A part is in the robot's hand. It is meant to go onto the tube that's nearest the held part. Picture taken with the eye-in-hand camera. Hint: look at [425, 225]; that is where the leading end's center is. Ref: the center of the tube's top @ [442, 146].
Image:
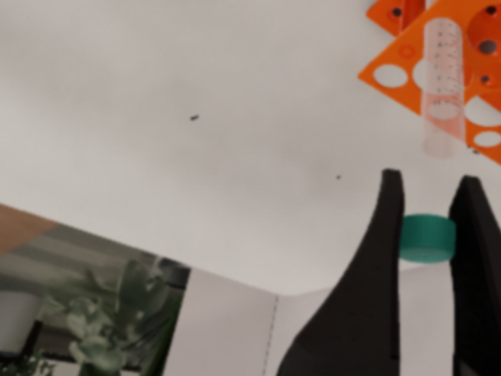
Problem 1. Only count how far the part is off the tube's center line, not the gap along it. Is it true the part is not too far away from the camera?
No
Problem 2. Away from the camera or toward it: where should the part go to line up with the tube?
Toward it
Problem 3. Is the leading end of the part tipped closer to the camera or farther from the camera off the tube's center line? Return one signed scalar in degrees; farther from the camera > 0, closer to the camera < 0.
-5
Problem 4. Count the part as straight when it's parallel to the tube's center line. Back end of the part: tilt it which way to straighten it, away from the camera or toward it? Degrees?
Toward the camera, 5°
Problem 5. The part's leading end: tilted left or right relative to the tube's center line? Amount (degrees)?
0°
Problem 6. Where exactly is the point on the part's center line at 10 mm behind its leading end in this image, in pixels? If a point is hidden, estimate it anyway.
[424, 253]
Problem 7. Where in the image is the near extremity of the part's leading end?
[424, 213]
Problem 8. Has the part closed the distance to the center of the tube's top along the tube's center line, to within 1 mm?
no
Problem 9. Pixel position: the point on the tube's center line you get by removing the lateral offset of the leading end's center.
[441, 218]
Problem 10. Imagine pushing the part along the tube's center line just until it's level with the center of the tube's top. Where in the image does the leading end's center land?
[427, 154]
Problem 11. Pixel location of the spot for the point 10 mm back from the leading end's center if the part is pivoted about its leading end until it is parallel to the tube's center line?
[424, 252]
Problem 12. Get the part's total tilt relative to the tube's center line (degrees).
5°
